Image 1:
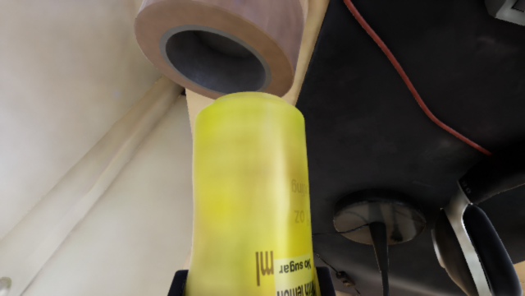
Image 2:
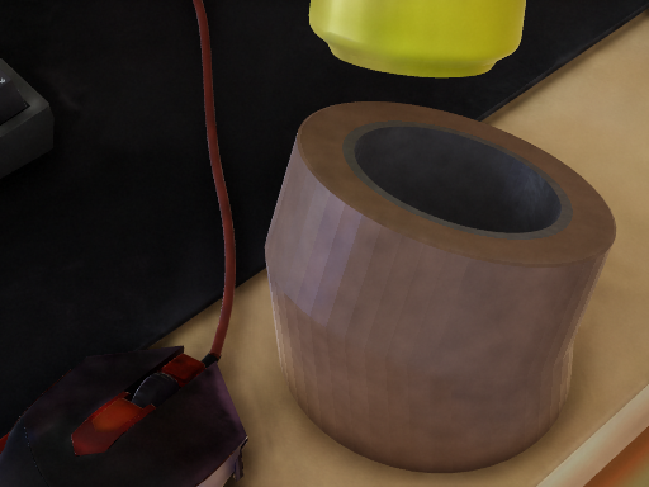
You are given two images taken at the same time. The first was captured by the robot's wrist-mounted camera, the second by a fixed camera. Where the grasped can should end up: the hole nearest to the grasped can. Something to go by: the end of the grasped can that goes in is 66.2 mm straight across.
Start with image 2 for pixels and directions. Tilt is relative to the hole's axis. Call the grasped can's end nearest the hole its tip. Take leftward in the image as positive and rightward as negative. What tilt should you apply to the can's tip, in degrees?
10.5°
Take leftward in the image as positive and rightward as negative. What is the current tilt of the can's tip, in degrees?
-10.5°
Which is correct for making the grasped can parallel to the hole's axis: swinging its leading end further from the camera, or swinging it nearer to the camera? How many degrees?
further, 7.2 degrees
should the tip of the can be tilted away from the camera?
yes
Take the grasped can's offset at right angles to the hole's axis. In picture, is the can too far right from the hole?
No
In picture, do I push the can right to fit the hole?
Yes
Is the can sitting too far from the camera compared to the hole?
Yes
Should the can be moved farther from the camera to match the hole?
No
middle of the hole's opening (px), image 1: [217, 68]
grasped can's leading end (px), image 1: [250, 111]
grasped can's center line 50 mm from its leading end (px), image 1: [250, 192]
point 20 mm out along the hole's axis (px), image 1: [209, 94]
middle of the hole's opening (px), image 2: [458, 177]
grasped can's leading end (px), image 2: [410, 59]
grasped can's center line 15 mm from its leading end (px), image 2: [416, 11]
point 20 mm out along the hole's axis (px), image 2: [477, 120]
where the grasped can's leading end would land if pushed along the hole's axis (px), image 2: [385, 135]
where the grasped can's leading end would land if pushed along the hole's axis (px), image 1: [259, 73]
